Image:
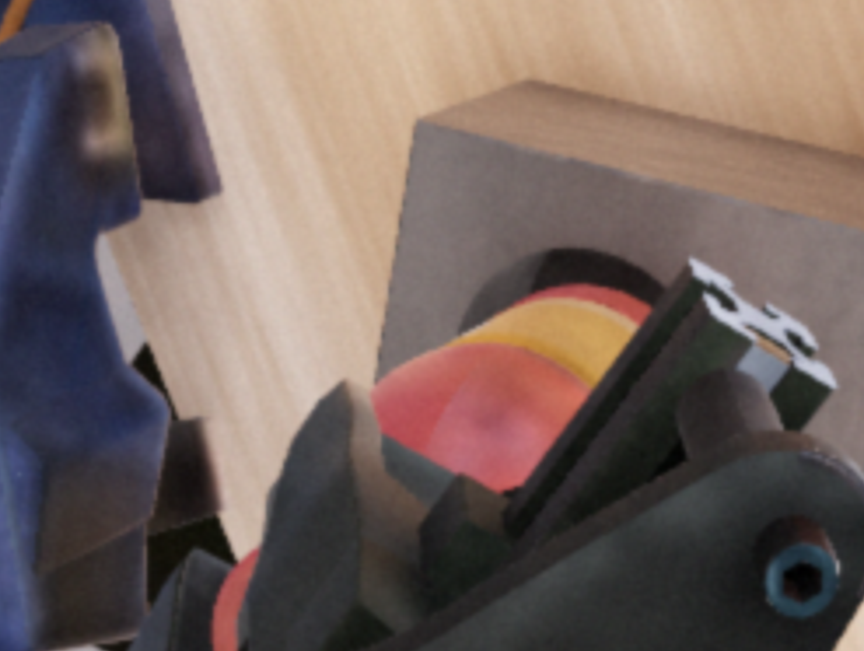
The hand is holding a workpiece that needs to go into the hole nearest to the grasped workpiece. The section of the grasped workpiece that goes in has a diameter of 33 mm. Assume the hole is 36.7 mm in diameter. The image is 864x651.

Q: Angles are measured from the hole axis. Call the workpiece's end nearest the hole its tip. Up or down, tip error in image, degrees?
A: Down 5°

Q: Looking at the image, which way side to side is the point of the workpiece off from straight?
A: Left

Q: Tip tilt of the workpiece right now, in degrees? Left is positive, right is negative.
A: +6°

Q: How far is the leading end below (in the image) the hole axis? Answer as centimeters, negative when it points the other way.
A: 0.22

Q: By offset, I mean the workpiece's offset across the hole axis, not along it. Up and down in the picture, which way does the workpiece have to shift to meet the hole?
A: Up

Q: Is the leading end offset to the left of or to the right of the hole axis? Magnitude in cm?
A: right, 0.23 cm

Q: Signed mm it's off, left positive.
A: -2.3 mm

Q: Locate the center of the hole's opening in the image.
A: [578, 380]

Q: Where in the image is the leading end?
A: [586, 404]

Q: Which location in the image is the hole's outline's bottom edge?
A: [574, 507]

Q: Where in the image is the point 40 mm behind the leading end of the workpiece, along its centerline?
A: [510, 470]

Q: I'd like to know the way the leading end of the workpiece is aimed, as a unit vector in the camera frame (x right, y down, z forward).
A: [0.31, -0.15, 0.94]

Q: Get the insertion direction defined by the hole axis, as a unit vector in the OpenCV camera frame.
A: [0.41, -0.23, 0.88]

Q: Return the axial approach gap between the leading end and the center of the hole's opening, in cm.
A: 0.34 cm

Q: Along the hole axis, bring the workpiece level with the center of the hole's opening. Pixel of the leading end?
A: [594, 397]
